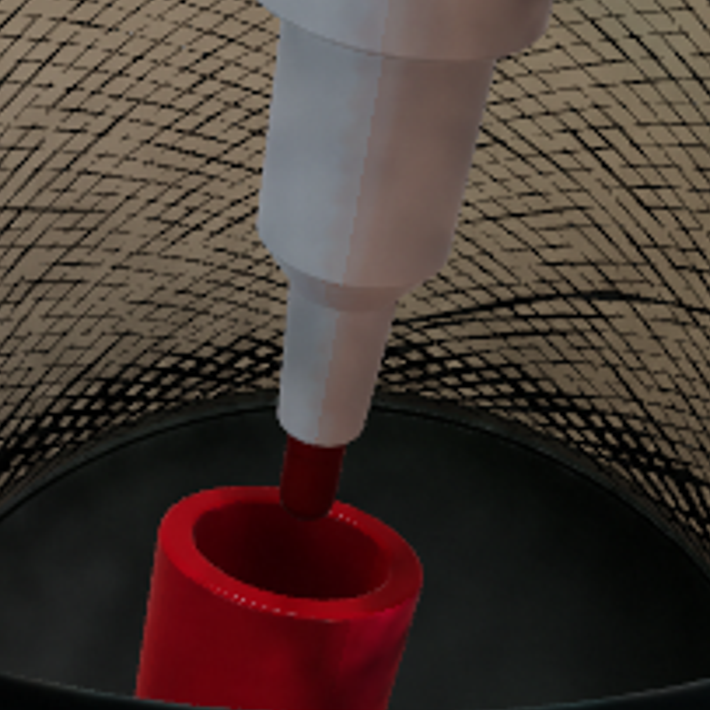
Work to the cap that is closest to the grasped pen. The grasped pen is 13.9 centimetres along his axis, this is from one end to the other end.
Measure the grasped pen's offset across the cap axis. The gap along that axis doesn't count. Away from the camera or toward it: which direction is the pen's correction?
Toward the camera.
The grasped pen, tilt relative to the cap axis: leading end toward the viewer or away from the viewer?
Away
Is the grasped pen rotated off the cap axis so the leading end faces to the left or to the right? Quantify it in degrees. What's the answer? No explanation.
Right, 2°
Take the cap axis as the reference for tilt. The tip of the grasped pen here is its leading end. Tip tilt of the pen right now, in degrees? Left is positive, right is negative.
-2°
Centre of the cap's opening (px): [293, 546]
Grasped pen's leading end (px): [303, 513]
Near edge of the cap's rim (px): [282, 592]
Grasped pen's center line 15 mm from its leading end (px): [340, 311]
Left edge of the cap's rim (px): [195, 524]
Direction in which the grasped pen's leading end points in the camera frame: [-0.15, 0.80, 0.59]
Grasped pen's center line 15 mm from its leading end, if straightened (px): [352, 290]
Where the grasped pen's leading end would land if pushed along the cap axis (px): [298, 539]
